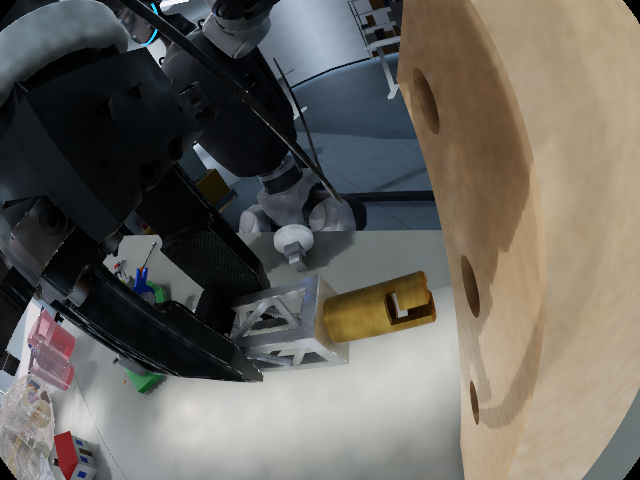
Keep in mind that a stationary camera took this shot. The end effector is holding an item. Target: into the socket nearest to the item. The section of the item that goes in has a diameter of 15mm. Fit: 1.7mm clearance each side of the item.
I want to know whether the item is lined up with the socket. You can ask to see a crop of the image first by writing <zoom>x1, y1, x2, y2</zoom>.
<zoom>140, 80, 500, 440</zoom>
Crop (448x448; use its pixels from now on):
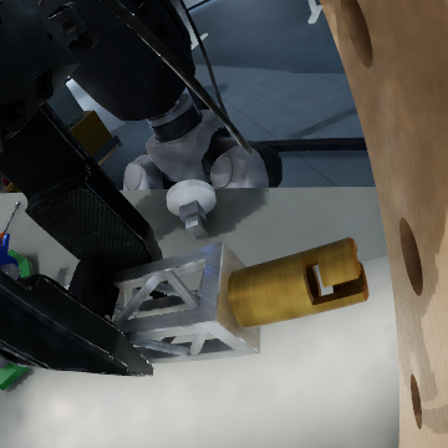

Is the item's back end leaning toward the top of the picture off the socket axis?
No

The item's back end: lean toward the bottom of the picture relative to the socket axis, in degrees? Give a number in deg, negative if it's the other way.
3

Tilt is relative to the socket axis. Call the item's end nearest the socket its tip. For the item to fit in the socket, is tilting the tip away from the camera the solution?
Yes
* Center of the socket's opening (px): (410, 256)
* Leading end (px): (361, 267)
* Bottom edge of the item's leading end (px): (369, 300)
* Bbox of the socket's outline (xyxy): [399, 217, 422, 296]
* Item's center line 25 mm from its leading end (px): (260, 294)
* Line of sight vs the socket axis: 78°
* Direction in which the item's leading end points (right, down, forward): [0.86, -0.32, -0.39]
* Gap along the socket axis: 11.9 mm
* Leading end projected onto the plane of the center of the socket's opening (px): (411, 254)
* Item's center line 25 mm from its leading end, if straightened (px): (255, 290)
